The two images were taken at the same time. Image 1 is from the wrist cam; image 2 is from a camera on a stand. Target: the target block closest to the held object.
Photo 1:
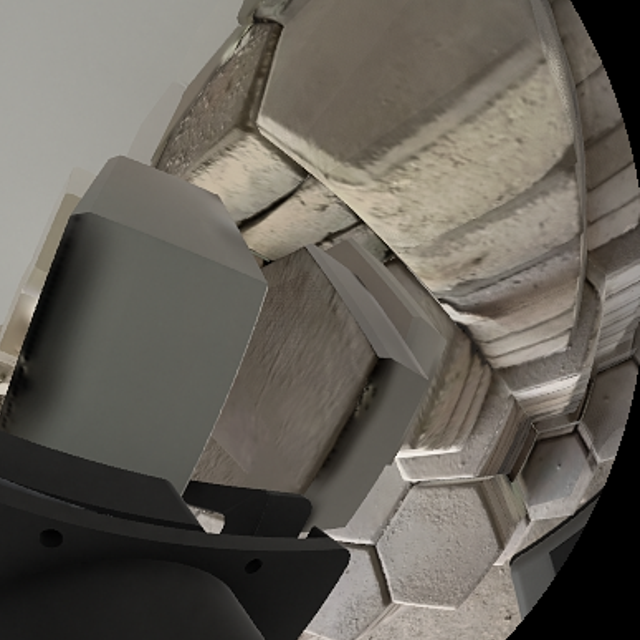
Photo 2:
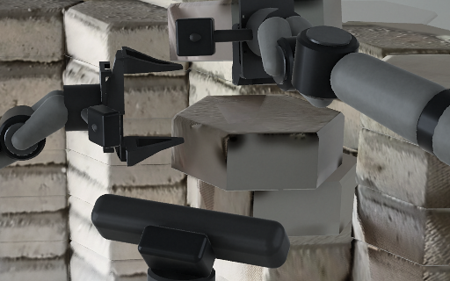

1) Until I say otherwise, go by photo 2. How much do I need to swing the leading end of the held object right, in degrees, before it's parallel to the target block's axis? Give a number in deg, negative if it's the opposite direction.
-5
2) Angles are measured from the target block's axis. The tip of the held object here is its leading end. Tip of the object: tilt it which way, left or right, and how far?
5° to the left
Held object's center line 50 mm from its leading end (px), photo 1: [80, 343]
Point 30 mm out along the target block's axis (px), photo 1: [214, 372]
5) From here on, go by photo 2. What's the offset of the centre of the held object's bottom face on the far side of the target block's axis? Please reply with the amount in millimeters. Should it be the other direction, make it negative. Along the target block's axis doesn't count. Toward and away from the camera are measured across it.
-13.8
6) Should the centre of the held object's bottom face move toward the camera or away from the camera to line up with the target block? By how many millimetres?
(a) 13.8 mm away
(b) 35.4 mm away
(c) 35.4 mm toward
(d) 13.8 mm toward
a
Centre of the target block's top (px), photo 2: [259, 112]
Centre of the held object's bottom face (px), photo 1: [158, 370]
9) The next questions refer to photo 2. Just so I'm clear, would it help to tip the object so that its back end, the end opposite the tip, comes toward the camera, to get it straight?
Yes
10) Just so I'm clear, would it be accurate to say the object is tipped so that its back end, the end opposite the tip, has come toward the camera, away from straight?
No
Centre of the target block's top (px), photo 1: [245, 383]
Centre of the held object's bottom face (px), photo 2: [258, 56]
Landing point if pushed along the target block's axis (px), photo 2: [255, 115]
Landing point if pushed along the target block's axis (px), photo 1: [249, 399]
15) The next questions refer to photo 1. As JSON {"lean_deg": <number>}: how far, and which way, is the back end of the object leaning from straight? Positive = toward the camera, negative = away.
{"lean_deg": -12}
